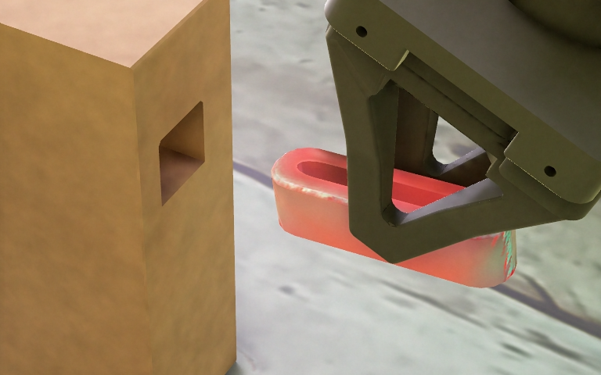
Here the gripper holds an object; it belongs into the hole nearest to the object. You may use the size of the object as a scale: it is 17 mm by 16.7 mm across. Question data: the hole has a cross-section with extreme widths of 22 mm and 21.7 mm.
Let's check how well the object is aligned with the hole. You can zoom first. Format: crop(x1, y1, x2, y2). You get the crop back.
crop(130, 0, 400, 270)
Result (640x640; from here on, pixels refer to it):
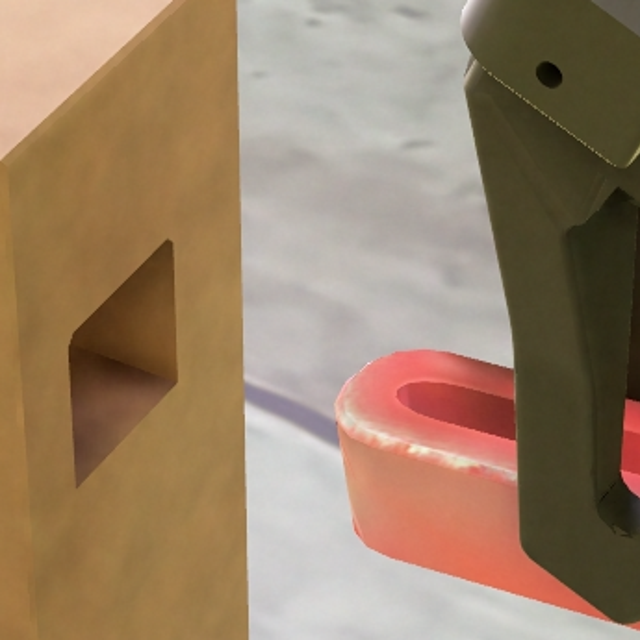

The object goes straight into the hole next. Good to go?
Not yet. Tilt the object's tail end 4° down in the image and 5° farther from the camera, pivoting on its leading end. Roll it 3° clockwise, as seen from its tail end. Then slide it straight in.
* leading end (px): [354, 434]
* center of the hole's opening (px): [124, 361]
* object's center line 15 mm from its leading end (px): [474, 467]
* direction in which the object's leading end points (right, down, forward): [-0.86, -0.24, 0.45]
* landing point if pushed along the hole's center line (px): [123, 350]
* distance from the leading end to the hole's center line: 1.6 mm
